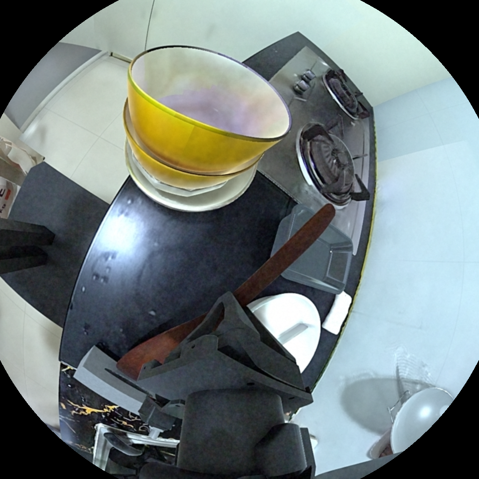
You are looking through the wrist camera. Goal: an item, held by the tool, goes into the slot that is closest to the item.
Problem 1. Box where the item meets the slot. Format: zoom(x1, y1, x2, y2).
zoom(60, 229, 310, 479)
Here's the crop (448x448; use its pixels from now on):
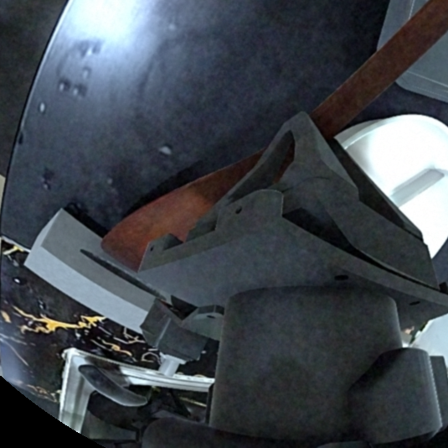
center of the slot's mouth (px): (125, 275)
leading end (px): (135, 272)
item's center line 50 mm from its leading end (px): (171, 247)
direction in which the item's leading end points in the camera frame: [-0.73, 0.68, -0.03]
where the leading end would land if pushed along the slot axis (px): (130, 275)
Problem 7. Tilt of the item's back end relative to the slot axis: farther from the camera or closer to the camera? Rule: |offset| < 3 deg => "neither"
neither
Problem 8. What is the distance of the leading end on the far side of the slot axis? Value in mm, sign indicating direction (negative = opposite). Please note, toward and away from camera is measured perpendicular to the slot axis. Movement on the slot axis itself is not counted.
4.2
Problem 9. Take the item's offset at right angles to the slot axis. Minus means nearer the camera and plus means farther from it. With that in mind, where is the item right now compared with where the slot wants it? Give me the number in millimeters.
+4.2 mm
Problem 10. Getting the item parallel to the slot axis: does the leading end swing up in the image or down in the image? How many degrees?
up, 1 deg
